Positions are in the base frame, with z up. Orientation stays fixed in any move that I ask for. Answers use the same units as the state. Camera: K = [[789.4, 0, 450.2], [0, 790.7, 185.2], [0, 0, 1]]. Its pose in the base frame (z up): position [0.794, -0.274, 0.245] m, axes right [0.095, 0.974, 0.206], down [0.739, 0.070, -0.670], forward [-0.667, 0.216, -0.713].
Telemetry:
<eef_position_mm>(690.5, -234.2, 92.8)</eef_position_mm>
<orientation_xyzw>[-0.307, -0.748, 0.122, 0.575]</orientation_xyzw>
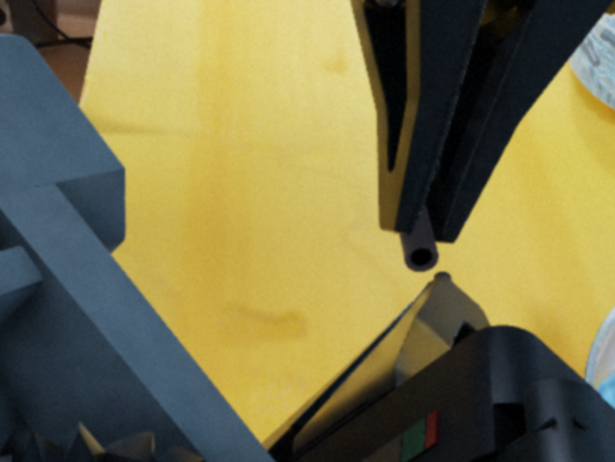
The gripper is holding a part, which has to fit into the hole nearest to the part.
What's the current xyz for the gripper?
(690.5, -234.2, 92.8)

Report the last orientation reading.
[-0.307, -0.748, 0.122, 0.575]

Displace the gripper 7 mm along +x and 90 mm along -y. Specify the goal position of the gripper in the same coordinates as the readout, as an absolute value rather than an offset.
(697.5, -324.2, 92.8)
